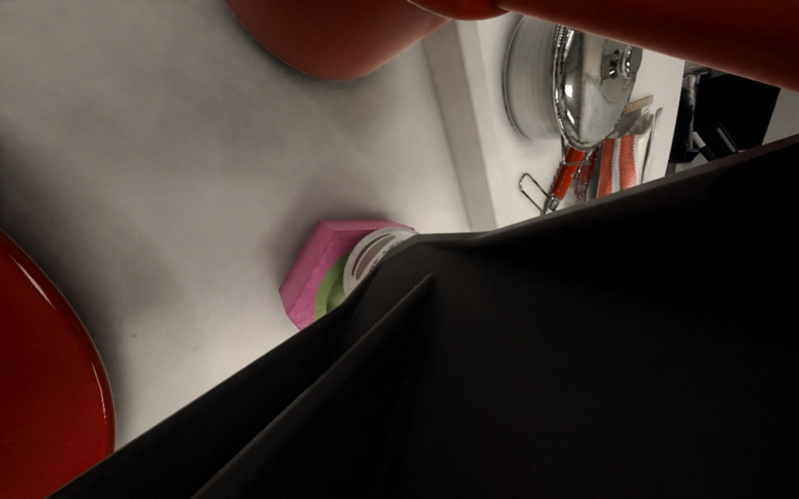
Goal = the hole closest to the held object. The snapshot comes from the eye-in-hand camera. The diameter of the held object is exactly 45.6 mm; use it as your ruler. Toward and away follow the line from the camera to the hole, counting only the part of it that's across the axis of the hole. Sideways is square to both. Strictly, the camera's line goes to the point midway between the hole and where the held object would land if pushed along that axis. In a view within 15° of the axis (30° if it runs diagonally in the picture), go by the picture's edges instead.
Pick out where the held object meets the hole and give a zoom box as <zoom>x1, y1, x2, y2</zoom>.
<zoom>260, 130, 510, 380</zoom>
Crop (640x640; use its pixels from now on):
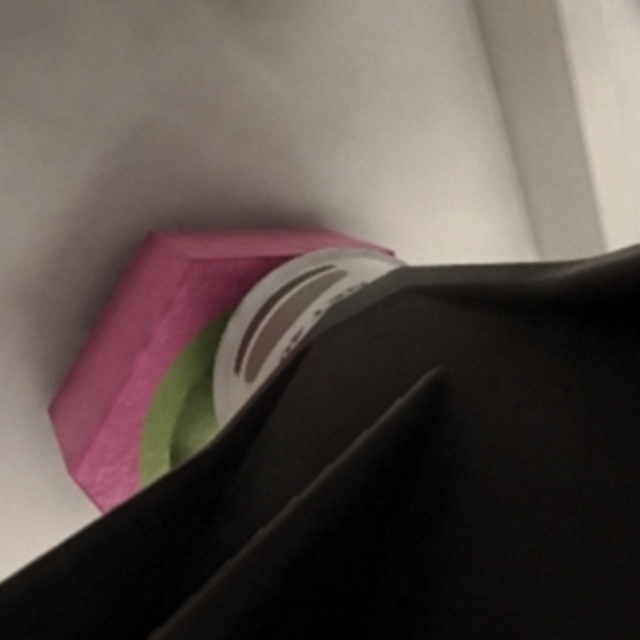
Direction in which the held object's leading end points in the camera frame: [-0.35, -0.12, 0.93]
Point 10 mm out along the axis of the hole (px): (319, 456)
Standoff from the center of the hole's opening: 9 mm
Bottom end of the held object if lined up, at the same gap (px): (315, 453)
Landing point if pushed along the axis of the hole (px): (320, 361)
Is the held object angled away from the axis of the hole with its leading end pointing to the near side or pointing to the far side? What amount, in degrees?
Far side, 14°
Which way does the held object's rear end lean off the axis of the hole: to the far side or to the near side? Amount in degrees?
Near side, 14°
